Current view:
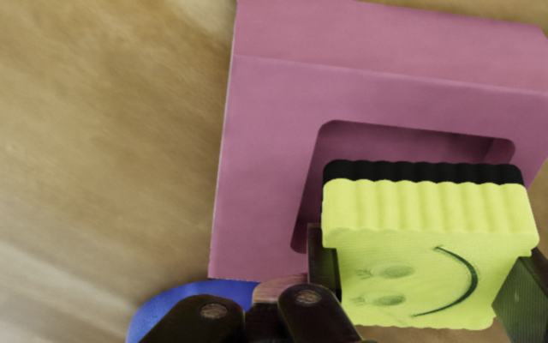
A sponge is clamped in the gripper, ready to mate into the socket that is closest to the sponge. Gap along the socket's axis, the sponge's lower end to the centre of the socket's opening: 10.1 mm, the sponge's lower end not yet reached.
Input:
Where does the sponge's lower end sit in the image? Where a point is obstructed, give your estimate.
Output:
(408,218)
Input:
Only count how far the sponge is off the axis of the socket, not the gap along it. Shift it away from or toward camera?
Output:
Away
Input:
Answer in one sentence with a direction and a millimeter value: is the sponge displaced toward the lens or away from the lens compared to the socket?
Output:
It is displaced 2.5 mm toward the lens.
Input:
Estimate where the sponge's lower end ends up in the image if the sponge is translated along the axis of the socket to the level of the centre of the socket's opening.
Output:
(402,193)
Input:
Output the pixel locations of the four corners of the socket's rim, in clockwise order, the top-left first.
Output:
(321,117), (521,140), (452,267), (287,252)
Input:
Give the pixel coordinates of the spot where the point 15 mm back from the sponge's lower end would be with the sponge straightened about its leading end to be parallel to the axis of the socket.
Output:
(417,260)
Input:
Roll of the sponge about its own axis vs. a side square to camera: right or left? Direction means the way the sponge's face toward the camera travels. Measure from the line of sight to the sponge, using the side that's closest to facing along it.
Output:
right
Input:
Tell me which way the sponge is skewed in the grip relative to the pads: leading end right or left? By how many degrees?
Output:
0°
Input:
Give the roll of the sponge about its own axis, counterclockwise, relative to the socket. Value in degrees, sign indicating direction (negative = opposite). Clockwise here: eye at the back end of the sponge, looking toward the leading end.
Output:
9
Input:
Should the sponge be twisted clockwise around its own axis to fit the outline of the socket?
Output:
yes
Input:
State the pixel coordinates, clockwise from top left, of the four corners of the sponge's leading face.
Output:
(323,157), (525,162), (477,268), (316,262)
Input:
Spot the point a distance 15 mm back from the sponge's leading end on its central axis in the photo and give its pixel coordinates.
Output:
(413,264)
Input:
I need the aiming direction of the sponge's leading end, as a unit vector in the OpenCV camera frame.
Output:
[0.05, -0.76, 0.64]
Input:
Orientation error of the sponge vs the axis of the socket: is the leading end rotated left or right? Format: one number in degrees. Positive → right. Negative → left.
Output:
5
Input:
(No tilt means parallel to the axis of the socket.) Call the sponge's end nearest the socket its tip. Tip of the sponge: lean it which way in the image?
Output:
Left
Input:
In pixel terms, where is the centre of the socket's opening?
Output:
(394,201)
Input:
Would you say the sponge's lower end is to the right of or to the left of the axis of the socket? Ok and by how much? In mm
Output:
right, 2.8 mm
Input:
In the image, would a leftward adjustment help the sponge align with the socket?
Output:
Yes
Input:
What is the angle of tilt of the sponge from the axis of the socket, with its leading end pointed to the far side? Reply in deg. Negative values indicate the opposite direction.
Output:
-6
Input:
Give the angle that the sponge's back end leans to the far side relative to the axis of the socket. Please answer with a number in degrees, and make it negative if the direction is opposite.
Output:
6
